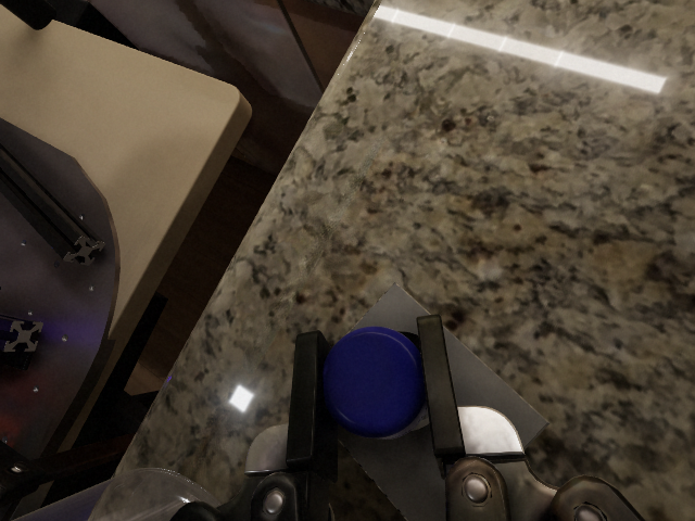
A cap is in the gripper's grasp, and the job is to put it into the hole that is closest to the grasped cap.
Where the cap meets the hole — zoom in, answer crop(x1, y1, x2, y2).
crop(260, 270, 490, 500)
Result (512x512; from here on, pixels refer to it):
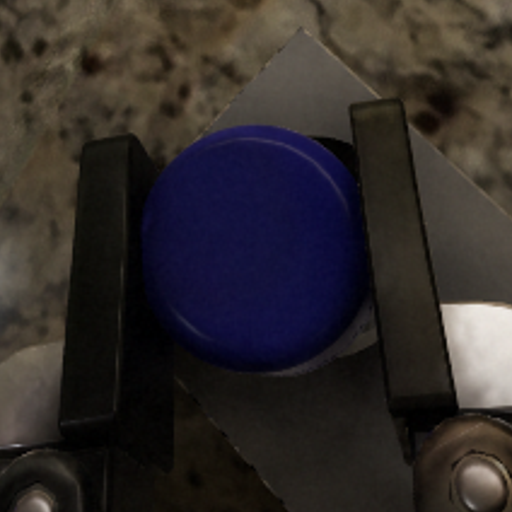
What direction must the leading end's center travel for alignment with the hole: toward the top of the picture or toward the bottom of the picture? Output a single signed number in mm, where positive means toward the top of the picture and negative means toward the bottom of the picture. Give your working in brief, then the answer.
Leading end at (275, 262), hole at (310, 244)
Gap along the axis ≈ 7.1 mm
Pushed straight in, it lands at (282, 257)
Its miss has a component of 13.9 px toward the bottom of the picture
Scale that way ≈ 6.84 px/mm
Offset = 13.9 / 6.84 = 2.0 mm
Answer: 2.0
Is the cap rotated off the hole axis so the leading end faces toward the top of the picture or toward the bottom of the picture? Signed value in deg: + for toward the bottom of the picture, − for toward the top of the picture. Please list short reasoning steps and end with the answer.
Leading end at (275, 262)
20 mm back along its center line: (250, 240)
If it were straight, that would be at (250, 282)
The difference has a component of 41.7 px toward the top of the picture
At about 8.48 px/mm, that's 41.7 / 8.48 = 4.9 mm
Its rear end leans asin(4.9 / 20) = 14° that way, so its leading end points toward the bottom of the picture
Answer: 14
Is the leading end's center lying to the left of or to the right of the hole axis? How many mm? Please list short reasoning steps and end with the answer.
Leading end at (275, 262), hole at (310, 244)
Gap along the axis ≈ 7.1 mm
Pushed straight in, it lands at (282, 257)
Its miss has a component of 28.4 px to the left
Scale that way ≈ 6.54 px/mm
Offset = 28.4 / 6.54 = 4.3 mm
Answer: Left, 4.3 mm
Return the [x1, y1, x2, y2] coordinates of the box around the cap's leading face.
[175, 160, 380, 376]
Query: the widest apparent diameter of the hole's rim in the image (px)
227 px
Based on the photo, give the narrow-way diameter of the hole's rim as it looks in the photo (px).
212 px
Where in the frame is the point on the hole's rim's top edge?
(307, 135)
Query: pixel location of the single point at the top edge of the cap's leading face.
(276, 160)
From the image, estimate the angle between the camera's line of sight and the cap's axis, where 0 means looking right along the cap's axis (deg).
12 degrees
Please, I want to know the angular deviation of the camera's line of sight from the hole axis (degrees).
9 degrees
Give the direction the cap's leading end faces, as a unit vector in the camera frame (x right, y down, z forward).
[0.24, 0.44, 0.87]
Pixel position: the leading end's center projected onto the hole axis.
(304, 249)
